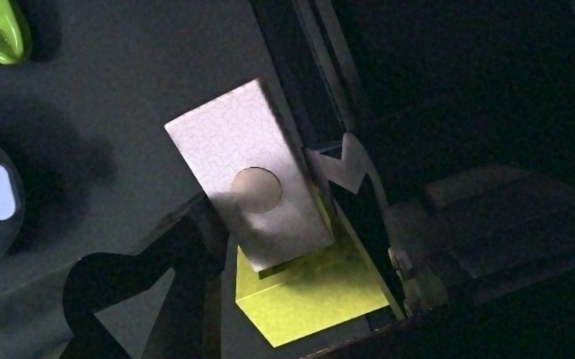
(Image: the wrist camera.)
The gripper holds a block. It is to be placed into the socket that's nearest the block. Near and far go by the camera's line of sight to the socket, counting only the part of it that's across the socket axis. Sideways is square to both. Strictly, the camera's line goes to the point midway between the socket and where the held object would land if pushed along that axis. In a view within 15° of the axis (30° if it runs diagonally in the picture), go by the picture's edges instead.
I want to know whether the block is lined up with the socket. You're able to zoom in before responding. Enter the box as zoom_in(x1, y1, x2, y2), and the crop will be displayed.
zoom_in(110, 30, 430, 350)
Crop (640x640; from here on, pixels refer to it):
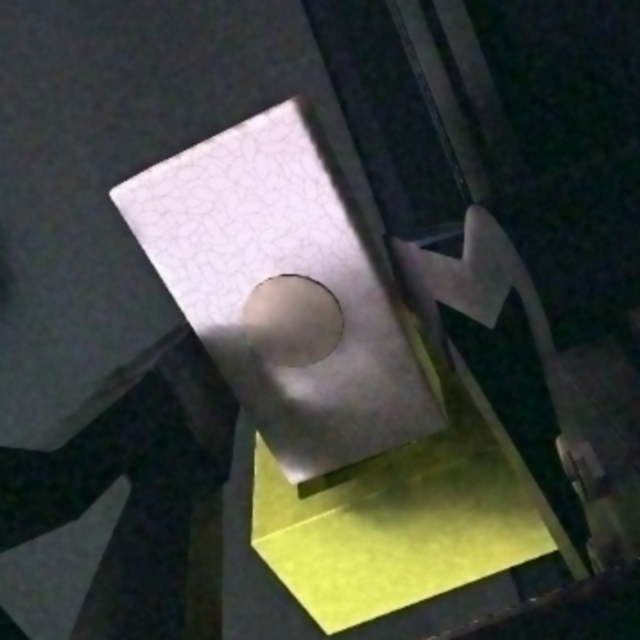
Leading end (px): (368, 430)
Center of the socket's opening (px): (370, 434)
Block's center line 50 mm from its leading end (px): (262, 233)
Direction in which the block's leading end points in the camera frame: [0.42, 0.84, 0.35]
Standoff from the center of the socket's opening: 3.3 mm
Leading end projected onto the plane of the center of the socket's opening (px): (374, 440)
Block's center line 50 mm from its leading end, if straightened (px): (263, 246)
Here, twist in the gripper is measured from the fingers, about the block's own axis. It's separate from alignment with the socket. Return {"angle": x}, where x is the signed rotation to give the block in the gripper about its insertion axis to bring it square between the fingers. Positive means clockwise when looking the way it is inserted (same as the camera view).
{"angle": -6}
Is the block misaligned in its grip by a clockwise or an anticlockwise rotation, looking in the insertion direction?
Clockwise
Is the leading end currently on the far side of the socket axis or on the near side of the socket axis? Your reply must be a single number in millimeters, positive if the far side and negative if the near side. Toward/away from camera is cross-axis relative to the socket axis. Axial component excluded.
-2.2
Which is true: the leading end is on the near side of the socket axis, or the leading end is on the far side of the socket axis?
Near side
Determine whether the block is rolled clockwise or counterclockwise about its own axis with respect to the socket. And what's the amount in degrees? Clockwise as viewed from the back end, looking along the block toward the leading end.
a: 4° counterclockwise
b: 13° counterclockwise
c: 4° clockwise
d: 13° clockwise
c
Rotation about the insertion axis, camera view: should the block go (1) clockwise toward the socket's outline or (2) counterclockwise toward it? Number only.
2
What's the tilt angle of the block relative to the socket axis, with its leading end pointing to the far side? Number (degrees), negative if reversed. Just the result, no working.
-9
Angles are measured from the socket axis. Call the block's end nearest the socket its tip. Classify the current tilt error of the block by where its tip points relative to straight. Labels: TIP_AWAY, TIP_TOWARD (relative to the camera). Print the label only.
TIP_TOWARD
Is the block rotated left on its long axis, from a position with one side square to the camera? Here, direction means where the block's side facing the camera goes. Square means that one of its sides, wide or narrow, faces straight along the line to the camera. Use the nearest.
Yes
